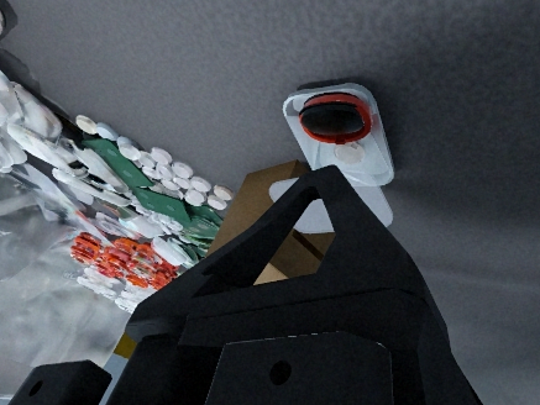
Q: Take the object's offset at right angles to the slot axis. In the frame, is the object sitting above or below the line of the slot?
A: Above

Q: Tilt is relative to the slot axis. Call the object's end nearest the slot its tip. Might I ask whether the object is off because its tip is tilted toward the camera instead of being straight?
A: Yes

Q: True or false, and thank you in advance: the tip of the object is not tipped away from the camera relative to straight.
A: True

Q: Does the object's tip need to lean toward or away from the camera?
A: It needs to lean away from the camera.

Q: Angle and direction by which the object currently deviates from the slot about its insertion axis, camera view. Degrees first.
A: 7° clockwise

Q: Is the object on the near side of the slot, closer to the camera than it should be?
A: Yes

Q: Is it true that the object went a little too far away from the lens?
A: No
